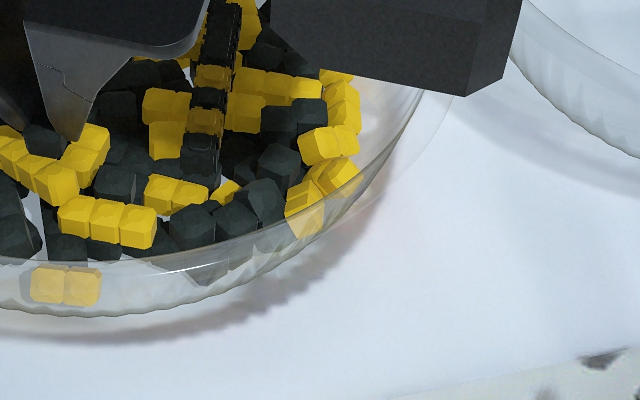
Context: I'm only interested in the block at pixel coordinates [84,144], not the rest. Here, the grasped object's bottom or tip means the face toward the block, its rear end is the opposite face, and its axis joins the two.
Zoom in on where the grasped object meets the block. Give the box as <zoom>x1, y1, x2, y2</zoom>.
<zoom>0, 30, 180, 210</zoom>
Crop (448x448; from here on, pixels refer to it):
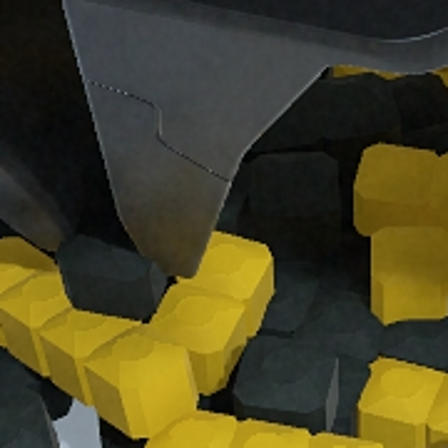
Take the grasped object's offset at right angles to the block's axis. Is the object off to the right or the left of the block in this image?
The left
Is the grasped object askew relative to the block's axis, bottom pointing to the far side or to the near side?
far side
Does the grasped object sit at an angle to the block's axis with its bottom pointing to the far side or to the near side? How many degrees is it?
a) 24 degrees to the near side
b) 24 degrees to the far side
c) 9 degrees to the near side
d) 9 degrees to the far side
d
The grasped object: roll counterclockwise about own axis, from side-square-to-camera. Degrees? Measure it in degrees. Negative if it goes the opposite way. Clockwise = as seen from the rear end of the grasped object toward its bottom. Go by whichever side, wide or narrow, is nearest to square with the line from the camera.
-25
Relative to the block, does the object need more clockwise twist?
Yes.
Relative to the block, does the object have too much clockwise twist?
No.
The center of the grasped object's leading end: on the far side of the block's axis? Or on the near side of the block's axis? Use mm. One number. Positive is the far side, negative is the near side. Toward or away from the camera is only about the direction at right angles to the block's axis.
2
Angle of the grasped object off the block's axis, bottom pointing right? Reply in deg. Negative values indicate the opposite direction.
4
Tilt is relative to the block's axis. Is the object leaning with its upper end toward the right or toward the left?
Its upper end is leaning toward the left.
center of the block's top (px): x=209, y=284
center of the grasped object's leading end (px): x=143, y=211
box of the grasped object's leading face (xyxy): [60, 101, 223, 324]
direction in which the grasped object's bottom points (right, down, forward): [-0.05, 0.51, 0.86]
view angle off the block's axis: 42 degrees
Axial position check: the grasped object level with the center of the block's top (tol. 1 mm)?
no
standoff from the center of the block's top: 8 mm
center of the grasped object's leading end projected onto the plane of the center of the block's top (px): x=148, y=270
